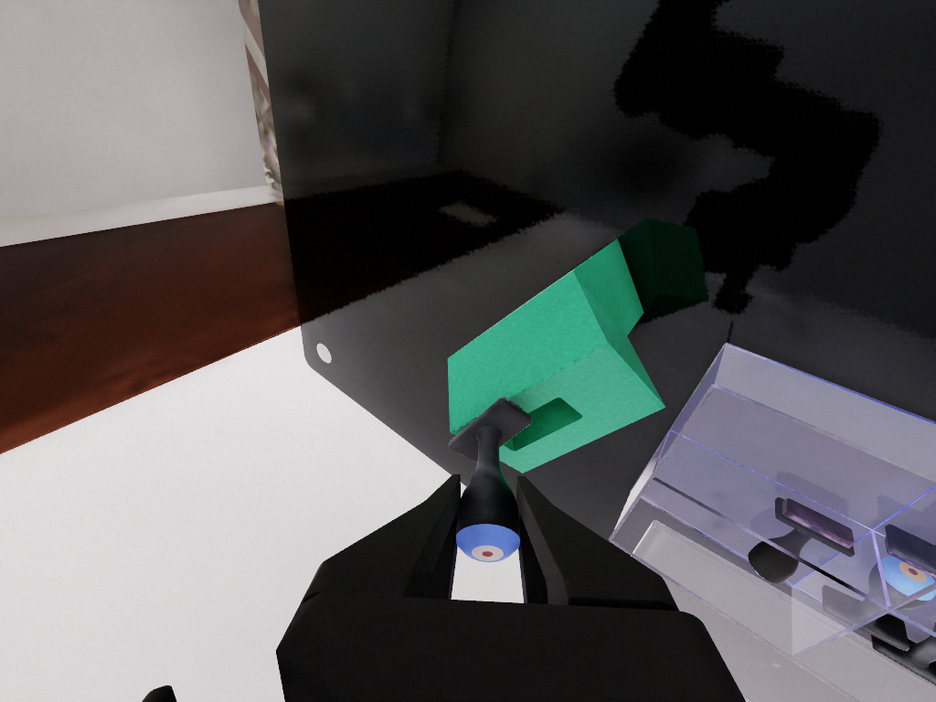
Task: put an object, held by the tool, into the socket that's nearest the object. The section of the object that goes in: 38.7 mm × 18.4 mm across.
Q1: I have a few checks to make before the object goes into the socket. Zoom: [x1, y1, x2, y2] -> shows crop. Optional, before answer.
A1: [260, 290, 600, 630]
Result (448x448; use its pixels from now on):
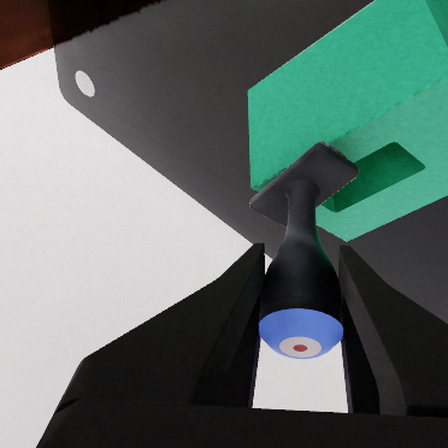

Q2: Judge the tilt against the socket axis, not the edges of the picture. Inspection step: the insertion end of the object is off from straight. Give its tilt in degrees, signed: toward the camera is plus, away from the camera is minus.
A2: -9°

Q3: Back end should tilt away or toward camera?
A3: away

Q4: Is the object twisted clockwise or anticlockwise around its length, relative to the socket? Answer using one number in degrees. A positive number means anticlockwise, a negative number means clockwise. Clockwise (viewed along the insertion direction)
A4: 11

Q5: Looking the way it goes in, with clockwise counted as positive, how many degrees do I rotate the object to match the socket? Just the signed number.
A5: +11

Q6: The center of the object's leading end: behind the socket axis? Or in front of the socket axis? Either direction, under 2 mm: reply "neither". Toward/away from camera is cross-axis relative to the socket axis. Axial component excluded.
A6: In front

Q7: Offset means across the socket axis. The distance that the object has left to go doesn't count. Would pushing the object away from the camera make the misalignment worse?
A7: No

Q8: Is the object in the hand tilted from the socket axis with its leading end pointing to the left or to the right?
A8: Right

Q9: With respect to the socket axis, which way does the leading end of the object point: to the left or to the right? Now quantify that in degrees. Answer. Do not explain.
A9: Right, 5°

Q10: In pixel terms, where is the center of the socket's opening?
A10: (362,180)

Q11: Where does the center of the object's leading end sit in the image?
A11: (302,173)

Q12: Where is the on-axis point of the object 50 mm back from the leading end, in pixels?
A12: (300,309)

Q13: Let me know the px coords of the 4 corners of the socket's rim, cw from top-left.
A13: (299,192), (394,140), (427,167), (335,213)

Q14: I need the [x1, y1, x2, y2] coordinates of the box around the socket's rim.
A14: [299, 140, 427, 213]

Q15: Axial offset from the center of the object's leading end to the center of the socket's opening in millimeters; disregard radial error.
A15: 3.9 mm

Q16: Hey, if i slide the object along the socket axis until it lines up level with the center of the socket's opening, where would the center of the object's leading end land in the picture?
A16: (301,164)
